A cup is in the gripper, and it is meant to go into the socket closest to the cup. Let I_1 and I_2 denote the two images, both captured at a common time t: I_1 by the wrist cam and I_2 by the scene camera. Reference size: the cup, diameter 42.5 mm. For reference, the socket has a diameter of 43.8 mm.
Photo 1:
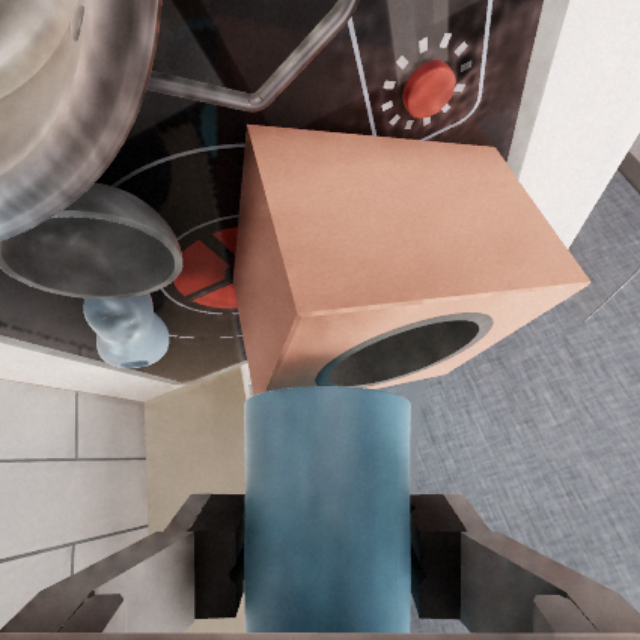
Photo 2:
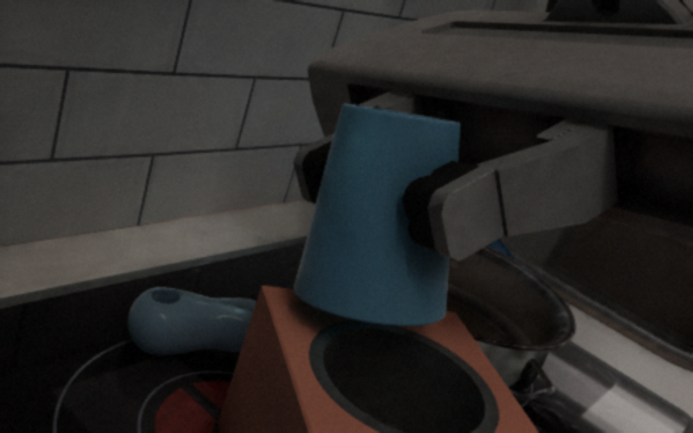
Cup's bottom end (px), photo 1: [327, 405]
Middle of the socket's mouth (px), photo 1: [402, 357]
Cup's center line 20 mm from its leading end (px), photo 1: [327, 490]
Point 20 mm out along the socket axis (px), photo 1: [430, 428]
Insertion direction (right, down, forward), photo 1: [-0.26, -0.87, 0.42]
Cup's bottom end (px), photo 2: [369, 300]
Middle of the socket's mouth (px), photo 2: [404, 378]
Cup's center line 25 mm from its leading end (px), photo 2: [384, 212]
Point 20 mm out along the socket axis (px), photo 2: [432, 313]
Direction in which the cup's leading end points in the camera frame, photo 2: [-0.16, 0.97, 0.17]
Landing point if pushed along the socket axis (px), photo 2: [360, 323]
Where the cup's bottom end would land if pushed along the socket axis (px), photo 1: [319, 378]
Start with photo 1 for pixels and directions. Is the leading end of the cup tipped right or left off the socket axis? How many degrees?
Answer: 15° right
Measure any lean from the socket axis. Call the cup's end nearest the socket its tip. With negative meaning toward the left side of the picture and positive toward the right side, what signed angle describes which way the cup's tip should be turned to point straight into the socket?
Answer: -15°
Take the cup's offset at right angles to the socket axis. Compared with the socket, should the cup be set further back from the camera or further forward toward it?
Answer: Further back
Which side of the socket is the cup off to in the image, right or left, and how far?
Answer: Left, 23.6 mm
